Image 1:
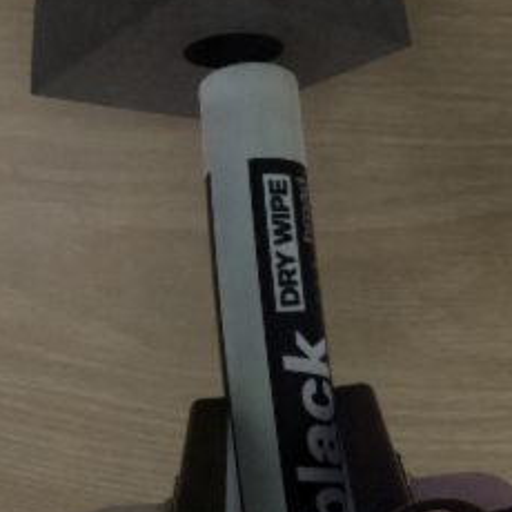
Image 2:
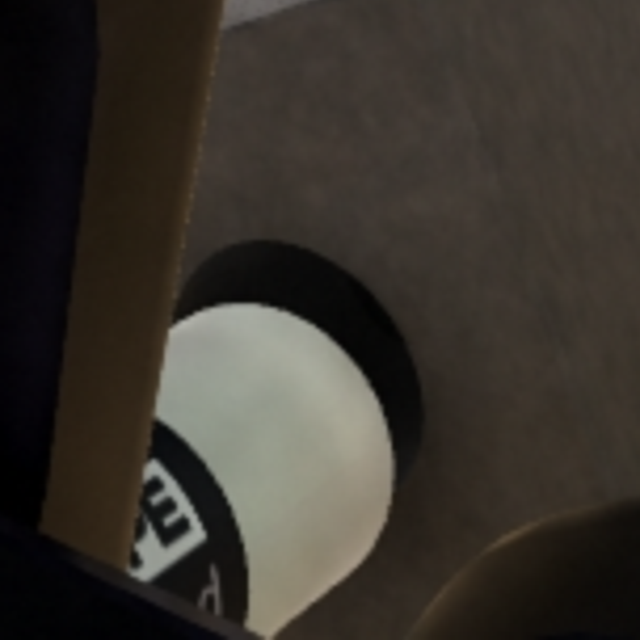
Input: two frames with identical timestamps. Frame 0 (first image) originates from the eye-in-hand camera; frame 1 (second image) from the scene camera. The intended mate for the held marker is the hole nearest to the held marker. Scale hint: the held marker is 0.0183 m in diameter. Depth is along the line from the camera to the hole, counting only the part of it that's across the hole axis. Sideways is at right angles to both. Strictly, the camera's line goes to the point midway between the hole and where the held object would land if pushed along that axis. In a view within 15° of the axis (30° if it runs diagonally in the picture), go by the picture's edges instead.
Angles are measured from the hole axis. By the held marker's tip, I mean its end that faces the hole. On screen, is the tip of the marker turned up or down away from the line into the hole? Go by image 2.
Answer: down
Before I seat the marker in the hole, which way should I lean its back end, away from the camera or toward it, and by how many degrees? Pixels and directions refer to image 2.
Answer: Away from the camera, by 10 degrees.
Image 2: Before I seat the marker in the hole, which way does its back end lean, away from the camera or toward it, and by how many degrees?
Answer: Toward the camera, by 10 degrees.
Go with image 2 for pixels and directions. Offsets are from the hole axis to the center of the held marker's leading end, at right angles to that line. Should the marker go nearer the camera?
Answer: No
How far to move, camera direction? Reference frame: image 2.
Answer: 0.9 mm away from the camera.
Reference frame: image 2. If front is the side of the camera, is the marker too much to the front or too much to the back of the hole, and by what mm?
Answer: Too much to the front, 0.9 mm.
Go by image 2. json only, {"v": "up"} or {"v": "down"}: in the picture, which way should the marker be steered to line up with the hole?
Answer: {"v": "up"}
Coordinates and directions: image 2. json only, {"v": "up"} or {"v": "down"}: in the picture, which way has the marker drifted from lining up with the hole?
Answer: {"v": "down"}
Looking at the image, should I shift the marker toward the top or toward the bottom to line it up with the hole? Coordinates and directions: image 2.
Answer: Shift it toward the top of the image.
